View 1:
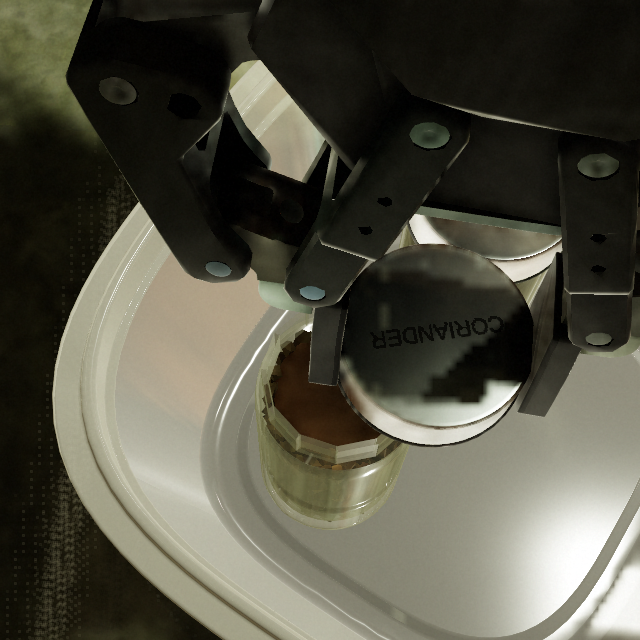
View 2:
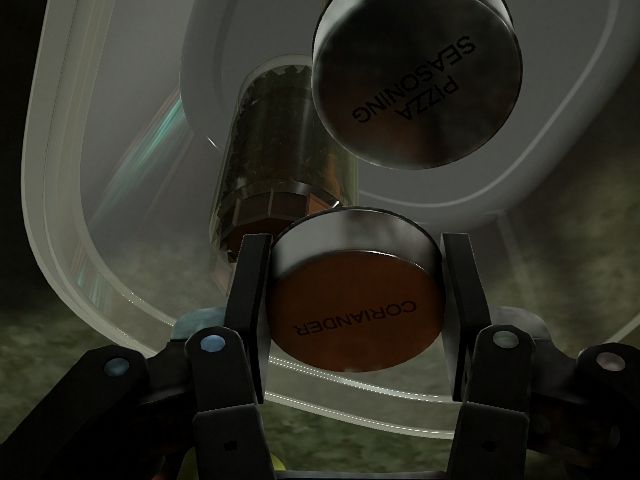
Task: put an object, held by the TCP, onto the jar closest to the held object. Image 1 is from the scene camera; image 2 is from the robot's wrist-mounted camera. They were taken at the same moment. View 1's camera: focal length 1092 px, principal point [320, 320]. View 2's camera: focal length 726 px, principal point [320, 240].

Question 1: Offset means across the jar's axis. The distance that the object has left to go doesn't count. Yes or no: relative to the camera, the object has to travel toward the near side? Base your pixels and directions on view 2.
No
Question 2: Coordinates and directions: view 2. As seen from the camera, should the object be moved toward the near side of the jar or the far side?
far
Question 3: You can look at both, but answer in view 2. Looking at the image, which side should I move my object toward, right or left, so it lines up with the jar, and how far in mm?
Left, 19 mm
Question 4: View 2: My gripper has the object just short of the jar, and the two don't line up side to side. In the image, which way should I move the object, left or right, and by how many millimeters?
Left, 19 mm
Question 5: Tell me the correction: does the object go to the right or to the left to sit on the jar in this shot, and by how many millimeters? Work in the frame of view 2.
To the left, 19 millimeters
